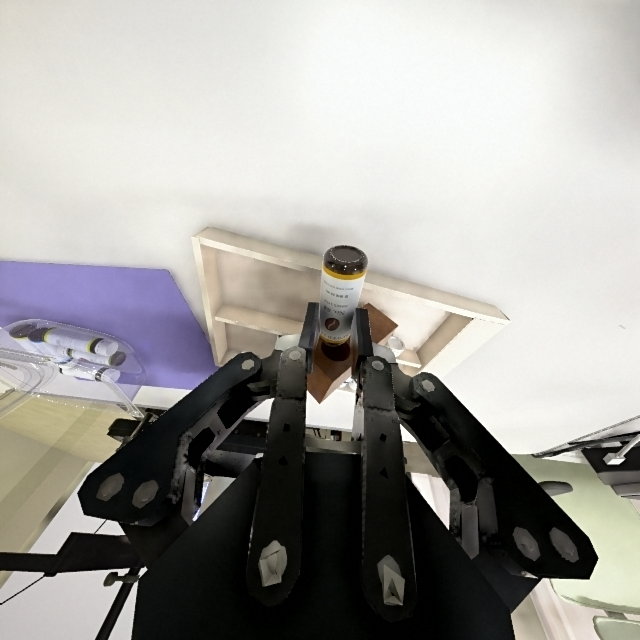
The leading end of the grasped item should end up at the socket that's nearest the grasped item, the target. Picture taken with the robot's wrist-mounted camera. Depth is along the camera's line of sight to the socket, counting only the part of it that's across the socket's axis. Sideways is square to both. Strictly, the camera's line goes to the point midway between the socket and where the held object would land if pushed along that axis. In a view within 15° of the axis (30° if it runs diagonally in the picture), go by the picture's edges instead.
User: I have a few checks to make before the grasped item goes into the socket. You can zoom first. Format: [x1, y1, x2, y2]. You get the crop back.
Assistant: [270, 210, 430, 370]
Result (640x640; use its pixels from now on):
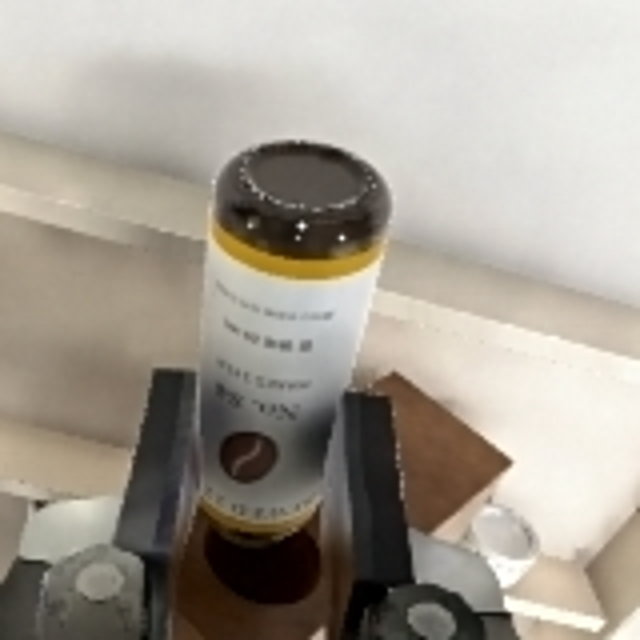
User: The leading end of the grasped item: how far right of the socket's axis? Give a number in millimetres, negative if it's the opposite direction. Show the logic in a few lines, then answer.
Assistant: Leading end at (250, 512), socket at (263, 552)
Gap along the axis ≈ 8.8 mm
Pushed straight in, it lands at (237, 541)
Its miss has a component of 28.0 px left
Scale that way ≈ 5.18 px/mm
Offset = 28.0 / 5.18 = 5.4 mm
=> -5.4
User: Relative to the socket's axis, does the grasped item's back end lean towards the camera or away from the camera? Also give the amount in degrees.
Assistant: 7 deg towards
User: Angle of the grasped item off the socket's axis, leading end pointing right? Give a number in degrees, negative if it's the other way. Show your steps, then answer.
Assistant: Leading end at (250, 512)
50 mm back along its center line: (286, 297)
If it were straight, that would be at (351, 296)
The difference has a component of 56.8 px left
At about 6.9 px/mm, that's 56.8 / 6.9 = 8.2 mm
Its back end leans asin(8.2 / 50) = 9° that way, so its leading end points right
=> 9
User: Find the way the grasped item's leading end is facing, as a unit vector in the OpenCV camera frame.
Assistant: [-0.06, 0.68, 0.73]
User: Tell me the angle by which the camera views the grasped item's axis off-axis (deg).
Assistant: 39
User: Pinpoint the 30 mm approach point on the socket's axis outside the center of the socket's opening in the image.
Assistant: (317, 445)
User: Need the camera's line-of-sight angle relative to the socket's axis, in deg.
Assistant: 42
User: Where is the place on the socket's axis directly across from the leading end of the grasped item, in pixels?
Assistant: (277, 523)
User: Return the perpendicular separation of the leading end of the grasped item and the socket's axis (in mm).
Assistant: 5.4
